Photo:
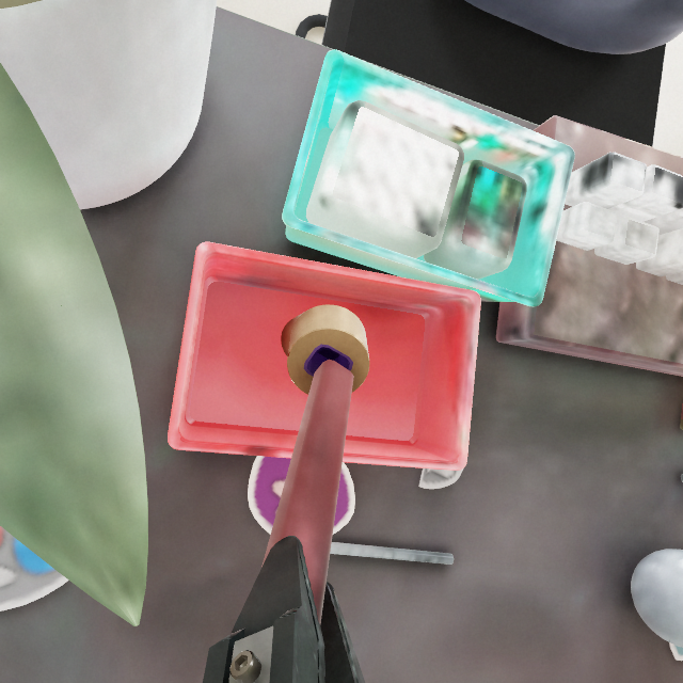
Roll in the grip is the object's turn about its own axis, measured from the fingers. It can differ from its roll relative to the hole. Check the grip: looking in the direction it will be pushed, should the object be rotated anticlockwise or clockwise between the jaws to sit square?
It should be rotated clockwise between the jaws.

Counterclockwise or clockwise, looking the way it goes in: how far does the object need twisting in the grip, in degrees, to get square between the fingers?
clockwise, 28.2 degrees

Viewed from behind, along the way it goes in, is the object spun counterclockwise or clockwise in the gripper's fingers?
counterclockwise

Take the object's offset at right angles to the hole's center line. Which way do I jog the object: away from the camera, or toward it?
toward

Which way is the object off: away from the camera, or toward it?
away

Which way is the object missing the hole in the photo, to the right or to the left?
It's missing it to the right.

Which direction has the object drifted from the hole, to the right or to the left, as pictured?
It has drifted to the right.

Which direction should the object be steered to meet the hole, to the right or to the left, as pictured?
It should be steered to the left.

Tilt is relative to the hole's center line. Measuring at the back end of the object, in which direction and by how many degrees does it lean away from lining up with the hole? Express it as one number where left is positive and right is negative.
+6.6°

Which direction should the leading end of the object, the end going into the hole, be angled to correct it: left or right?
left
